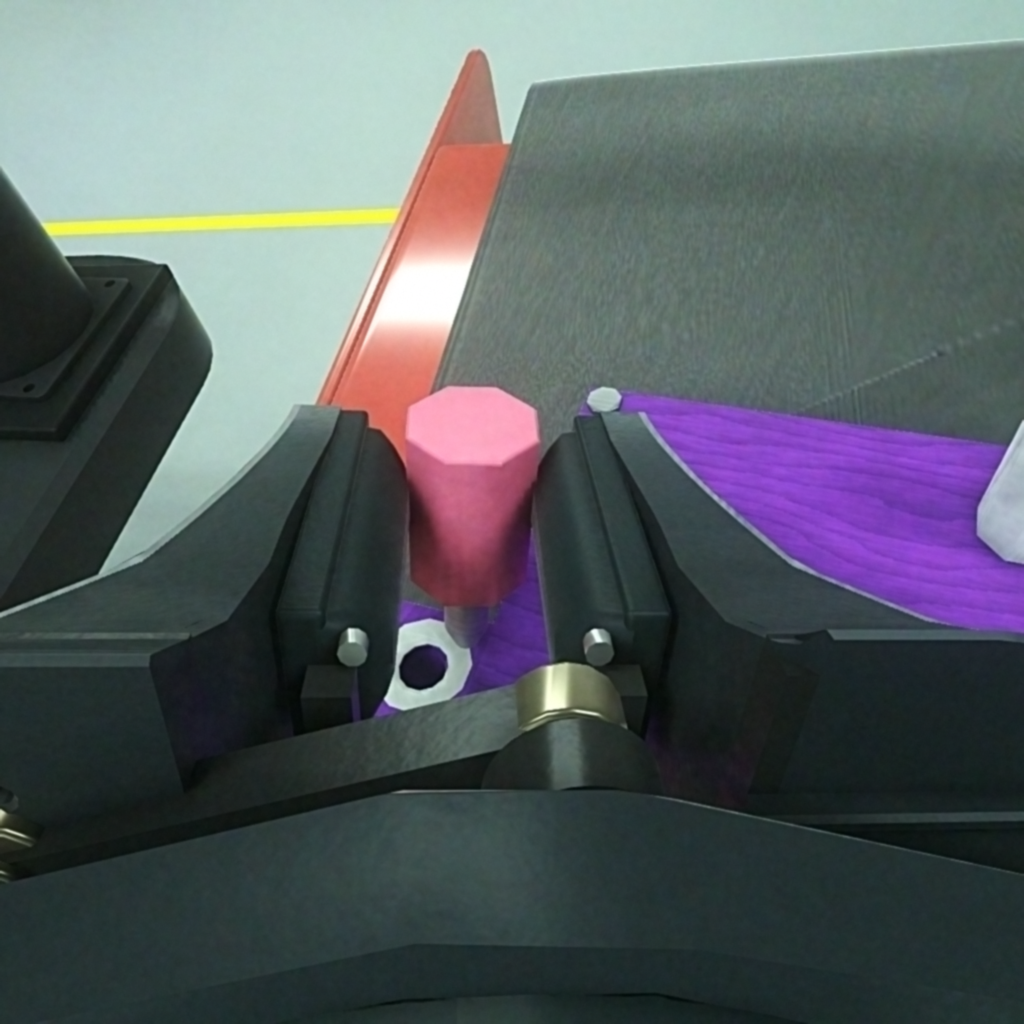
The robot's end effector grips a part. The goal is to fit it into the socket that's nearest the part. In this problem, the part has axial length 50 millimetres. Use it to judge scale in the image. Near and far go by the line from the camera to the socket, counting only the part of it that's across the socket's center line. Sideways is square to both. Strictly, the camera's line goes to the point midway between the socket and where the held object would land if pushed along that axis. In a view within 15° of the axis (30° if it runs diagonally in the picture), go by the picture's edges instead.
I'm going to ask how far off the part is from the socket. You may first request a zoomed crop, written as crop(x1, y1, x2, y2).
crop(320, 520, 560, 760)
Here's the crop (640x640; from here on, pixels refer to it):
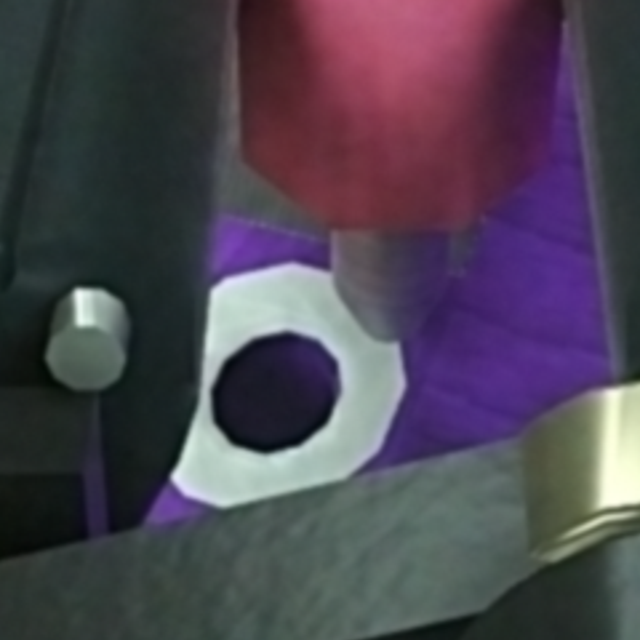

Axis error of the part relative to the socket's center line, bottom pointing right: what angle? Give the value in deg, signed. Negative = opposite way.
-16

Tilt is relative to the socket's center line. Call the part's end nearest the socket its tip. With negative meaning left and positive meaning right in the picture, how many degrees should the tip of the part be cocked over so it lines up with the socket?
16°

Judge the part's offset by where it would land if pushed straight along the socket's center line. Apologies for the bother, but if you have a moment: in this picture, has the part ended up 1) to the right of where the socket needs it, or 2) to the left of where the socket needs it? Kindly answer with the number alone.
1

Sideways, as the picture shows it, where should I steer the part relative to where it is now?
Further left

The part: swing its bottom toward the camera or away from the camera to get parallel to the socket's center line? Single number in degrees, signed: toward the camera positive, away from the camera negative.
-5

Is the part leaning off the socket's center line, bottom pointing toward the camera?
yes
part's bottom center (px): (388, 321)
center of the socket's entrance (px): (272, 384)
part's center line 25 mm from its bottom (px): (397, 66)
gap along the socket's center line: 4.5 mm
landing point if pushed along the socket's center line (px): (401, 350)
